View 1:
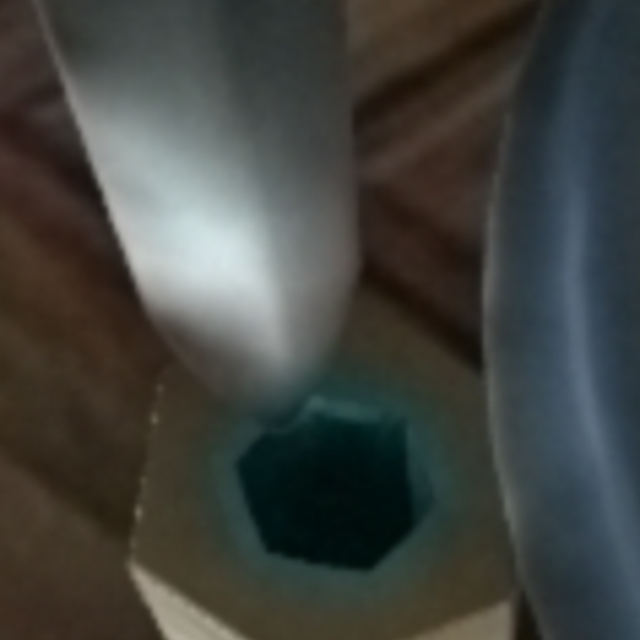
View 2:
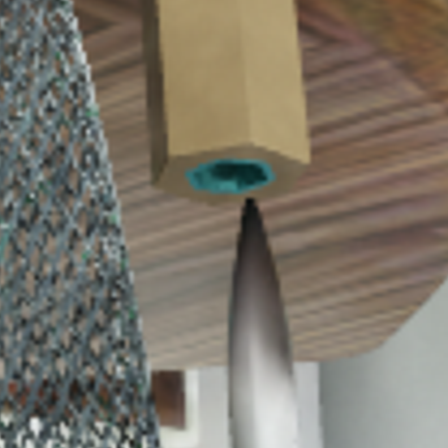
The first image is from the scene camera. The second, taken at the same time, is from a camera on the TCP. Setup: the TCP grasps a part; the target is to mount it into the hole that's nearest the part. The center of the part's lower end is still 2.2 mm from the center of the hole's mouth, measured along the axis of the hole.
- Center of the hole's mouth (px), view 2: (230, 176)
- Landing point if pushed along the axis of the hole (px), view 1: (280, 432)
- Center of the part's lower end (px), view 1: (276, 415)

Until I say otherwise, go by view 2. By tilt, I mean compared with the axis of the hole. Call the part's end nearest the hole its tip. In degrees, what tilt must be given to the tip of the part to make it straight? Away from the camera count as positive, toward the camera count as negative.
-6°

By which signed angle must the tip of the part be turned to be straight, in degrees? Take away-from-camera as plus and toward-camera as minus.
-6°
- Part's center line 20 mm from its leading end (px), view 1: (245, 274)
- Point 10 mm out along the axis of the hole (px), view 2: (236, 249)
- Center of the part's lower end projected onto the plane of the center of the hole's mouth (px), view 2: (248, 184)

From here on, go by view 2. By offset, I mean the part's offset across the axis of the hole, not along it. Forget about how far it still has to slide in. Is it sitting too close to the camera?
No

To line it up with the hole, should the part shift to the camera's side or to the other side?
the camera's side
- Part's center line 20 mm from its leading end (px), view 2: (259, 344)
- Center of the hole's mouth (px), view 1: (336, 483)
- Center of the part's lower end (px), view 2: (250, 200)

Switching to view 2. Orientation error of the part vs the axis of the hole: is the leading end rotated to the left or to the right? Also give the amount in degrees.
1 degree right

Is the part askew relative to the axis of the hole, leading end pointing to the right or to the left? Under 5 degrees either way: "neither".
neither
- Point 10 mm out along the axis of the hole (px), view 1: (323, 408)
